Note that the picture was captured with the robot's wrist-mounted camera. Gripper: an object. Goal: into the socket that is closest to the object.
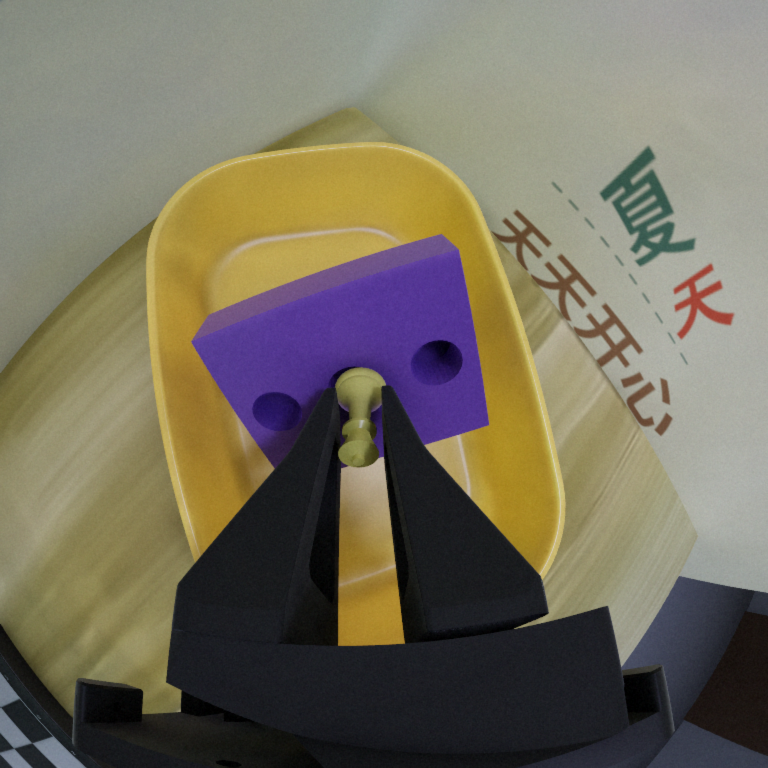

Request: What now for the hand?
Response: Swing the object's tail end 3° to the right, pivoting on its leading end. Move the object 2 mm to the left and 2 mm further from the camera. Then slide it straight in.
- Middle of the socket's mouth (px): (354, 388)
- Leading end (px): (360, 387)
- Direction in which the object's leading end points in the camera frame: [-0.05, -0.59, 0.81]
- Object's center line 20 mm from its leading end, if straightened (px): (364, 426)
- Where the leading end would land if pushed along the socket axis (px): (360, 384)
